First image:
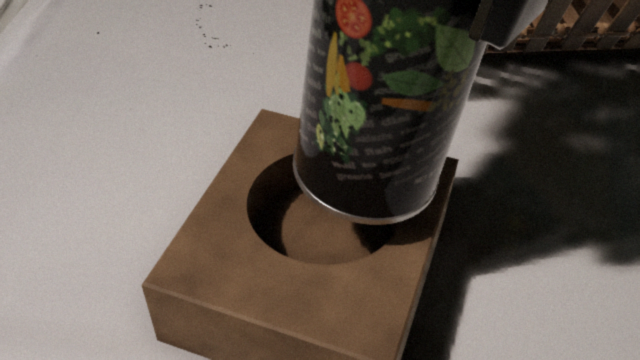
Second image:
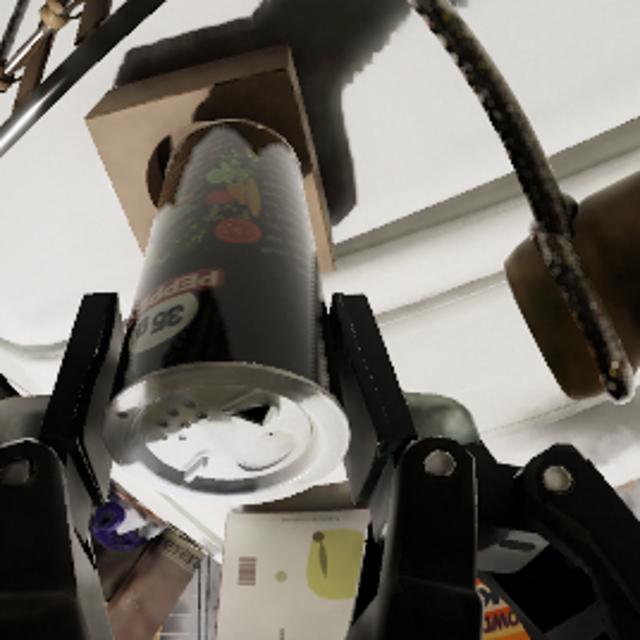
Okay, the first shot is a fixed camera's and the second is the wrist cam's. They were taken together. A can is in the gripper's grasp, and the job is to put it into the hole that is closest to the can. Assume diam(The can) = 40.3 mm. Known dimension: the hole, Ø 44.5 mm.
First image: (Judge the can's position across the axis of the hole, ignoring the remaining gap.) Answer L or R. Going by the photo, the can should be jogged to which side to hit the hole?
L
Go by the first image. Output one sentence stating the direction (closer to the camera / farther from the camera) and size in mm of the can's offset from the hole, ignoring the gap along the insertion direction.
The can is 3 mm farther from the camera.
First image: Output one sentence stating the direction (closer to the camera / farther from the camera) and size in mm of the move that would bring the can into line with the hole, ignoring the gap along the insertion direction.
Move it 3 mm closer to the camera.
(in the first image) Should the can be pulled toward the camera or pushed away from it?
pulled
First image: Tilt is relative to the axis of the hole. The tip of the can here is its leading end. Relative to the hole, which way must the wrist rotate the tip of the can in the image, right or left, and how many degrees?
Right, 5 degrees
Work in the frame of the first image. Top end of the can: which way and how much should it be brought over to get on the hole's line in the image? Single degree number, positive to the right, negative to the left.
-5°
